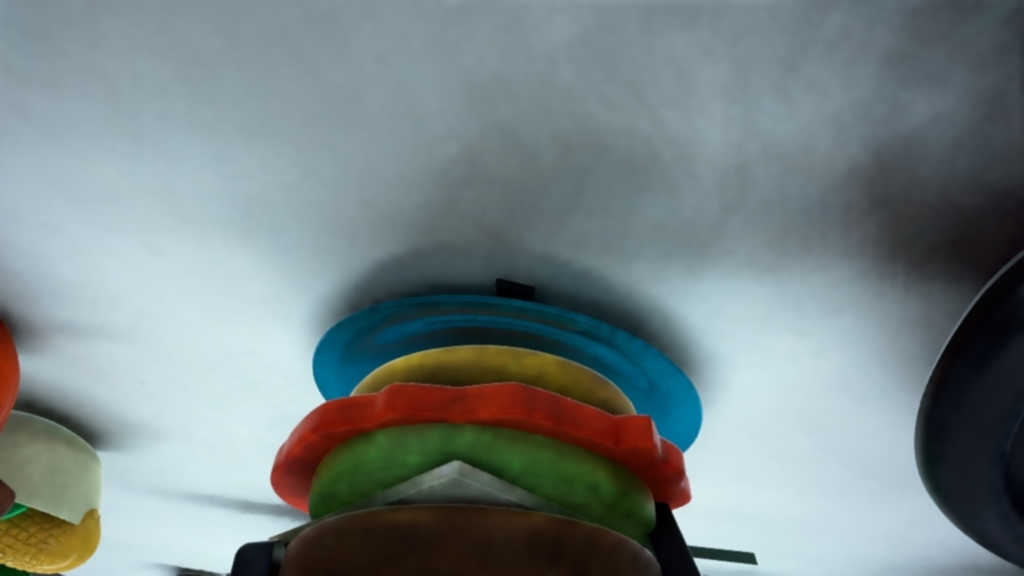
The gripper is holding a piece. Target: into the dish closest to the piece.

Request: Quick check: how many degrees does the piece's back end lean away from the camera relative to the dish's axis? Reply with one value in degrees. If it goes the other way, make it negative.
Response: -0.9
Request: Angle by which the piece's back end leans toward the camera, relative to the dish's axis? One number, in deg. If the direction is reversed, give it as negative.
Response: +0.9
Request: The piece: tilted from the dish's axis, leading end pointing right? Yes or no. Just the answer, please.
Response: No
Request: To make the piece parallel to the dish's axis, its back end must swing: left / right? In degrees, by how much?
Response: Left, 6.5°
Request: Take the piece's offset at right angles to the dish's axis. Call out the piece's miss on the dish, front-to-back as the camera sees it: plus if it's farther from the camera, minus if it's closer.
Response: -23.1 mm
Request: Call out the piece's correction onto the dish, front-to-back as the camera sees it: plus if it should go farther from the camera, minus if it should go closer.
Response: +23.1 mm
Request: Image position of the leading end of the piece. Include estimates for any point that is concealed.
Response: (491, 413)
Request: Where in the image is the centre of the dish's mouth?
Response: (502, 414)
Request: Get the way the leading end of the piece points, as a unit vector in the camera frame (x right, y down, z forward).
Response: [0.03, -0.79, 0.61]
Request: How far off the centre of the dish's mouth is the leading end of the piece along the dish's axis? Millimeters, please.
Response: 11.0 mm
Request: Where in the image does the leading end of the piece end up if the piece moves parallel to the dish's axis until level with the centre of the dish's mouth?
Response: (499, 369)
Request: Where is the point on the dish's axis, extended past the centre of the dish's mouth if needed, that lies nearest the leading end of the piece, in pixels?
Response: (495, 455)
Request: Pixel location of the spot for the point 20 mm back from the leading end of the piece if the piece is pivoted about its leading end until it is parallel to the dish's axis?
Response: (474, 507)
